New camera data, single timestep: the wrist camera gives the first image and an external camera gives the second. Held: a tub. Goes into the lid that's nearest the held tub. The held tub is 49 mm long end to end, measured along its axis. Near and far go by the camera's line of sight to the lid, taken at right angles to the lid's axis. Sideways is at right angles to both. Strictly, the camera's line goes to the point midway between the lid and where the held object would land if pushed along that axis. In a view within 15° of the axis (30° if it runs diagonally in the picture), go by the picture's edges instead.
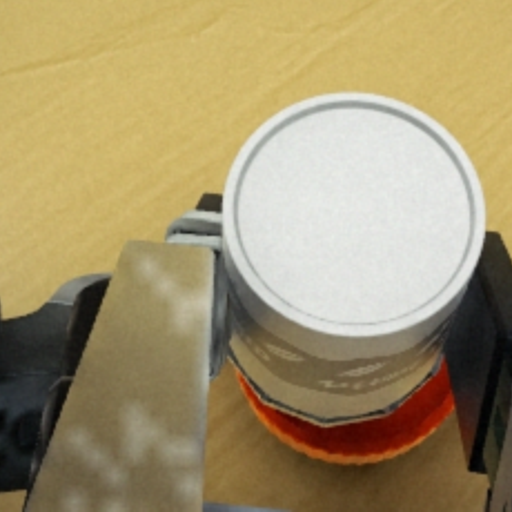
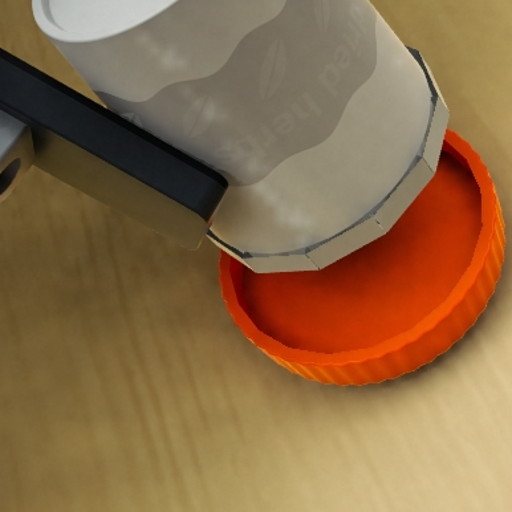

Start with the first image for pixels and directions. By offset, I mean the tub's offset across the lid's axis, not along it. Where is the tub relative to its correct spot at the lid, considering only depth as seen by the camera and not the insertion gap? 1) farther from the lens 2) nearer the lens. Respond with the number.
2

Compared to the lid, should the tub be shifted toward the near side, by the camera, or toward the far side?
Toward the far side, 2.2 mm.

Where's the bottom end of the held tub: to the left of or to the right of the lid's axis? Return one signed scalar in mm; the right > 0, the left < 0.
-4.5

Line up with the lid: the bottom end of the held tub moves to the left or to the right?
right

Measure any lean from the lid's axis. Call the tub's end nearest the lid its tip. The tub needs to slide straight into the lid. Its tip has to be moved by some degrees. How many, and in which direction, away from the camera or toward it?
8 degrees, toward the camera.

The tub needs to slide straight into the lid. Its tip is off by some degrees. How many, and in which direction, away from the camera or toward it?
8 degrees, away from the camera.

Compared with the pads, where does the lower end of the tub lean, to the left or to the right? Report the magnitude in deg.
1 degree right

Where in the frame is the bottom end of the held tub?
(336, 304)

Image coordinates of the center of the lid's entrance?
(354, 329)

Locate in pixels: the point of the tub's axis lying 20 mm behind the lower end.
(342, 271)

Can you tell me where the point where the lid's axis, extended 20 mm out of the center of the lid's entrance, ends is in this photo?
(363, 288)

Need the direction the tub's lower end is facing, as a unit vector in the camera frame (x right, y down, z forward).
[-0.09, 0.45, 0.89]

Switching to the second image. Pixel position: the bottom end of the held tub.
(323, 157)

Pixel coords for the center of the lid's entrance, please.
(352, 231)

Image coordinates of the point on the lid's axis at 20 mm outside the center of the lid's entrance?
(308, 167)

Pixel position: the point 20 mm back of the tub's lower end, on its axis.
(259, 79)

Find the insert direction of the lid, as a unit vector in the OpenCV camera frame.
[0.32, 0.48, 0.82]

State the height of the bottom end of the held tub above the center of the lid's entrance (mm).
15.4

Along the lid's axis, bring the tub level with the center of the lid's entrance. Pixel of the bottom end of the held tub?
(355, 207)

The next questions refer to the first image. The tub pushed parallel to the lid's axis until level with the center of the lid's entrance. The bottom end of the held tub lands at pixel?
(331, 334)

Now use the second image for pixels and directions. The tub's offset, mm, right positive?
2.9 mm

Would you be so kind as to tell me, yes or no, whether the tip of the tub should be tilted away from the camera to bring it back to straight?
Yes

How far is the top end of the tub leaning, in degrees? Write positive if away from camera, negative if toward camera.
+7°
